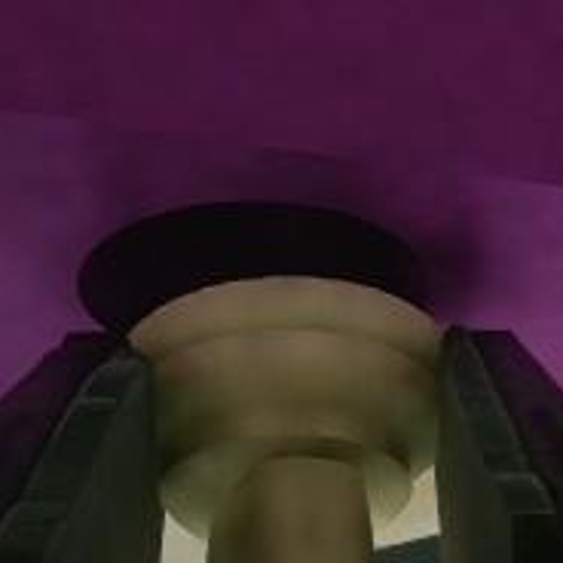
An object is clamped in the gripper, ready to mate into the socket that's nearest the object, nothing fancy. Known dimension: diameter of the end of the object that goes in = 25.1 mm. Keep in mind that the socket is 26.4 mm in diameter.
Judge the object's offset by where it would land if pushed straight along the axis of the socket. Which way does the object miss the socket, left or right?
right

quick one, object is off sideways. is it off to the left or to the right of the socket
to the right

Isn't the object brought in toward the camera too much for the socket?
No

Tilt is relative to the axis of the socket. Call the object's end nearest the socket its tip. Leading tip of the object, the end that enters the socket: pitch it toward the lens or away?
Toward the lens
